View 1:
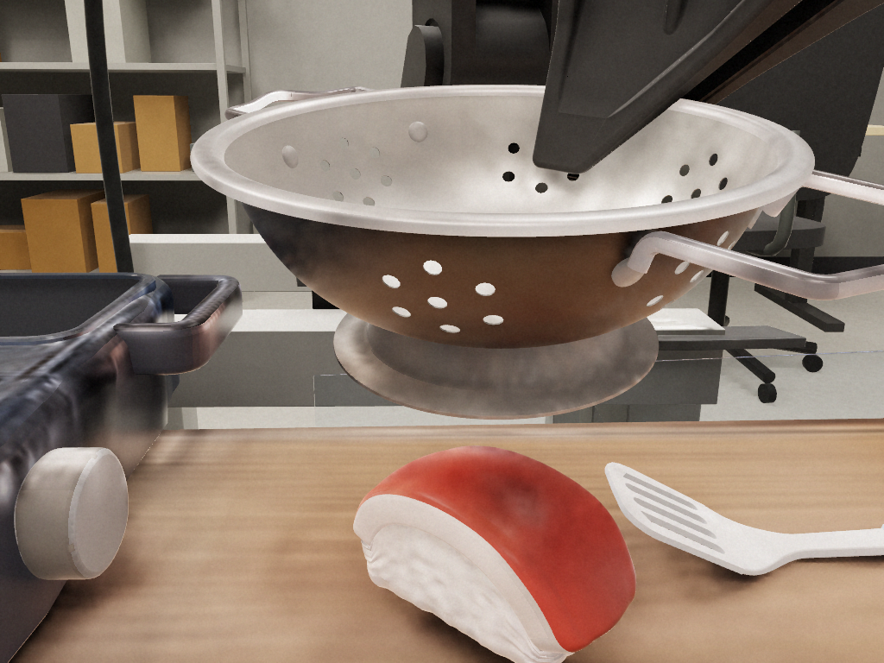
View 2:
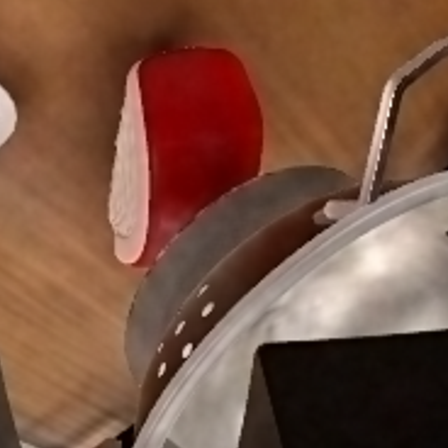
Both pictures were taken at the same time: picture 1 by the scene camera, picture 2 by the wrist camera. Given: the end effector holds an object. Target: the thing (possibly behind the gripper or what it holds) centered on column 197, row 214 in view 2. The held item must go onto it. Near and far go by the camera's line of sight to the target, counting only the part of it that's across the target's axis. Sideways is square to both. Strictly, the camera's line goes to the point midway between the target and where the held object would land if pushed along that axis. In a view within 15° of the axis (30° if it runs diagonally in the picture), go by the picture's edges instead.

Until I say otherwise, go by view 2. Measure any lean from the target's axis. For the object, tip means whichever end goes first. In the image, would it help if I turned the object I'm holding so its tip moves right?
Yes
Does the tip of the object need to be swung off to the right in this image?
Yes.
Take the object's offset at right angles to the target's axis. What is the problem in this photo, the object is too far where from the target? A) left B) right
B
